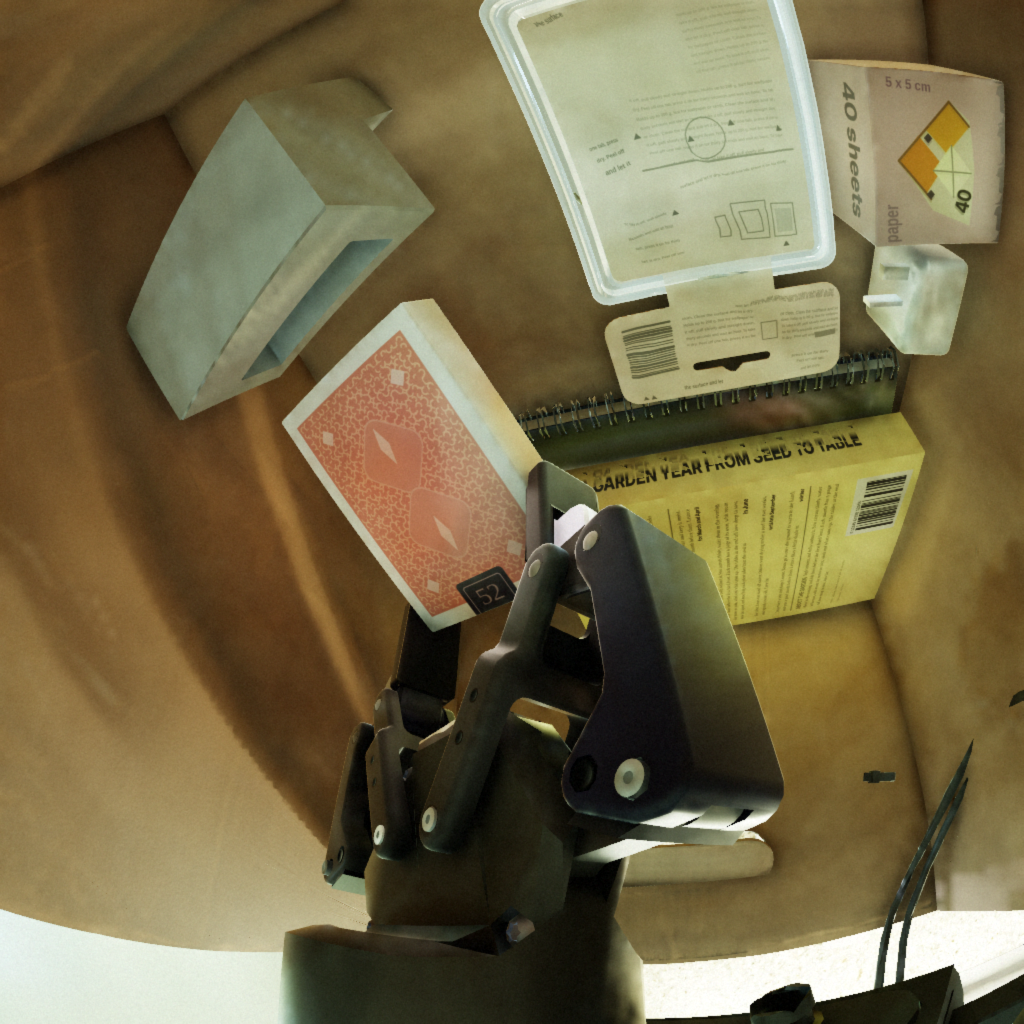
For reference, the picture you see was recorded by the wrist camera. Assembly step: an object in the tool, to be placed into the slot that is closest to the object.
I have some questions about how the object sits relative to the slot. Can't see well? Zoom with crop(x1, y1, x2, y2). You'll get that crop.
crop(30, 160, 640, 770)
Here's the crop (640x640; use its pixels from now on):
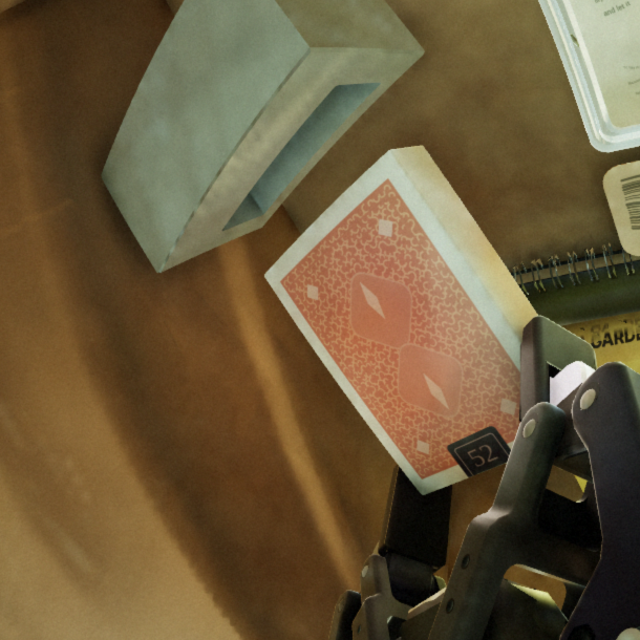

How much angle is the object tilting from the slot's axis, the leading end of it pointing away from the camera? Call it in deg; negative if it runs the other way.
+1

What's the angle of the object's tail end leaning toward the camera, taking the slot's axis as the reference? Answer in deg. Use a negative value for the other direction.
+1

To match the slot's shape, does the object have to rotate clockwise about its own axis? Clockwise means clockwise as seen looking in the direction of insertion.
no

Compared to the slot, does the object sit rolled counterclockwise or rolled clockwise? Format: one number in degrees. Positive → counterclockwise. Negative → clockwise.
-3

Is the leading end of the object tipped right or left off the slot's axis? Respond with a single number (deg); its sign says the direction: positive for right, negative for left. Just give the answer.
+1

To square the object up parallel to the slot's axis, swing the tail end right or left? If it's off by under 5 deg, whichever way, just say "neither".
neither

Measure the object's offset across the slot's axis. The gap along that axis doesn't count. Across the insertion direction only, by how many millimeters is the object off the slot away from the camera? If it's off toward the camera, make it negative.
+7 mm

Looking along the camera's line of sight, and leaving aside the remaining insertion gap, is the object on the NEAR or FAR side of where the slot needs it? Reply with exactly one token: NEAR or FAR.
FAR
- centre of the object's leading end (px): [335, 211]
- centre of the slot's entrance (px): [292, 159]
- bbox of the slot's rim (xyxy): [220, 82, 382, 232]
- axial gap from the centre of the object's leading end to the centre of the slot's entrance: 20 mm
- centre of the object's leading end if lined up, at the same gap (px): [328, 211]
